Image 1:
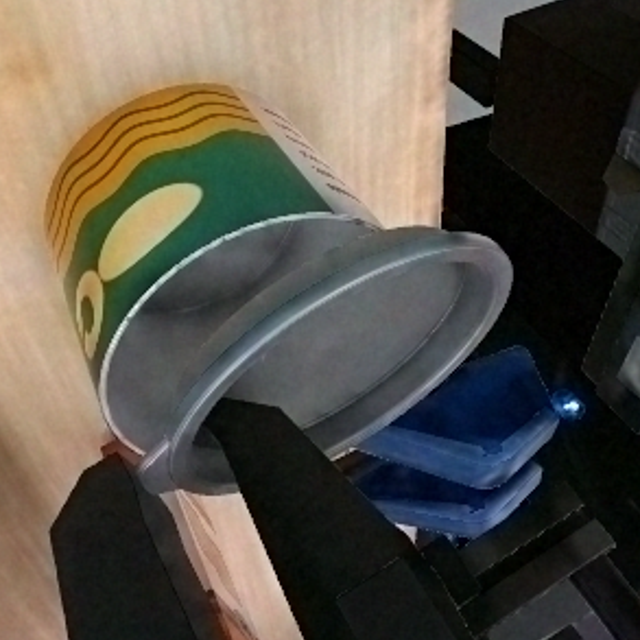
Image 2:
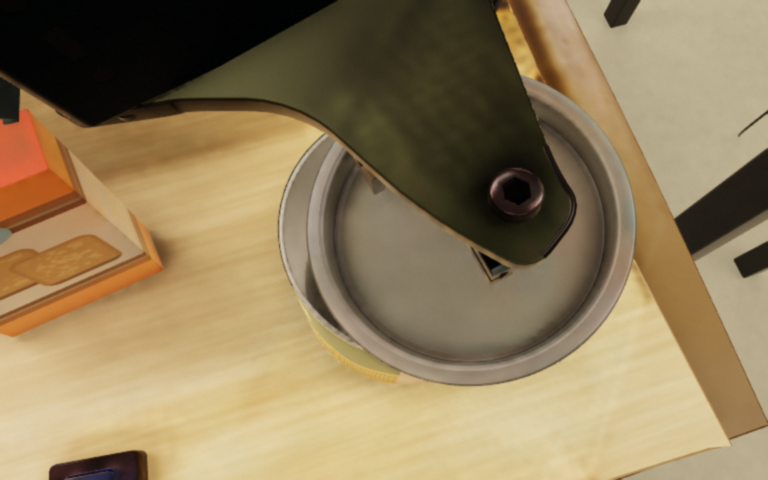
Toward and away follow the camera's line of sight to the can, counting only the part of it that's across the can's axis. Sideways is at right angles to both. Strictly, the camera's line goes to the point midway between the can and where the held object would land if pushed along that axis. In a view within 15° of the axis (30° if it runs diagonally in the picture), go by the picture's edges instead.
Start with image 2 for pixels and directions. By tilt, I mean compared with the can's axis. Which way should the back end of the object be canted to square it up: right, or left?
It should be canted right.
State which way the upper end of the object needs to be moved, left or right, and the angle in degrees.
Right, 7.8 degrees
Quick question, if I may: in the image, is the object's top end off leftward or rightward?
It is off 7.8° leftward.
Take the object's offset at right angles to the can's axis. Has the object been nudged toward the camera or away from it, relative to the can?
Toward it
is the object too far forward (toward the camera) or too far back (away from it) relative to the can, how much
too far forward, 1.5 mm
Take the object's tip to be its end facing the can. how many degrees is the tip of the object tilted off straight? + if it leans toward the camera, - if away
-10.6°
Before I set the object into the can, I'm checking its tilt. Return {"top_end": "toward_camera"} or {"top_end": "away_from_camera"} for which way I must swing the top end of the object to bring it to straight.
{"top_end": "away_from_camera"}
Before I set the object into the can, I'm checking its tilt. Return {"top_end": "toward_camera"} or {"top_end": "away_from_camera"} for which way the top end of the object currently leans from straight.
{"top_end": "toward_camera"}
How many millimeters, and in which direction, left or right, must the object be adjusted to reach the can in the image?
11.1 mm, left
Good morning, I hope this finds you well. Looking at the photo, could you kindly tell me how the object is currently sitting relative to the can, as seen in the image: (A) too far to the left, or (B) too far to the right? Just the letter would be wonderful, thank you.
B
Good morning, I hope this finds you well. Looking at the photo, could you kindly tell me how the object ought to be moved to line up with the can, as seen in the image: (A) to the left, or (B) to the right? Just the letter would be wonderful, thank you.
A
